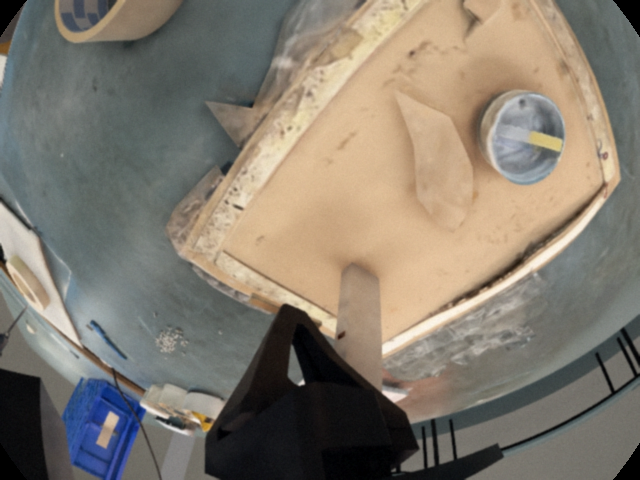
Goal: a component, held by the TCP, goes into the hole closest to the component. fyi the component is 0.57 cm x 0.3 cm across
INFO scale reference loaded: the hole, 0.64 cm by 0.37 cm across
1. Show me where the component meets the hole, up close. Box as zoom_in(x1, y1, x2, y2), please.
zoom_in(270, 270, 370, 370)
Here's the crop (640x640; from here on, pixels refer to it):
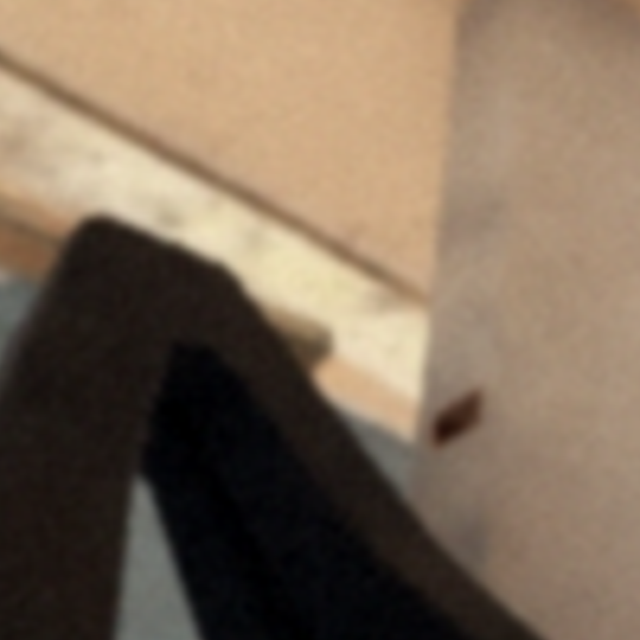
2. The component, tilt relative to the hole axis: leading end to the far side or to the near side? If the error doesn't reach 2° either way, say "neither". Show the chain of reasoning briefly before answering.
If it were straight, the component would be seen about 65° from end-on
It's seen about 58° from end-on
Its tail end leans 65 - 58 = 7° to the near side, so its leading end points to the far side
Final answer: Far side
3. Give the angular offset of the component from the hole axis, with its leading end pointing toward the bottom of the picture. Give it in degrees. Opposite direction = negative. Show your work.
Leading end at (316, 357)
30 mm back along its center line: (20, 239)
If it were straight, that would be at (20, 207)
The difference has a component of 27.5 px toward the bottom of the picture
At about 12.07 px/mm, that's 27.5 / 12.07 = 2.3 mm
Its tail end leans asin(2.3 / 30) = 4° that way, so its leading end points toward the top of the picture
Final answer: -4
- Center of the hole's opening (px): (456, 419)
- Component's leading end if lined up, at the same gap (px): (315, 353)
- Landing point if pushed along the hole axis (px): (457, 423)
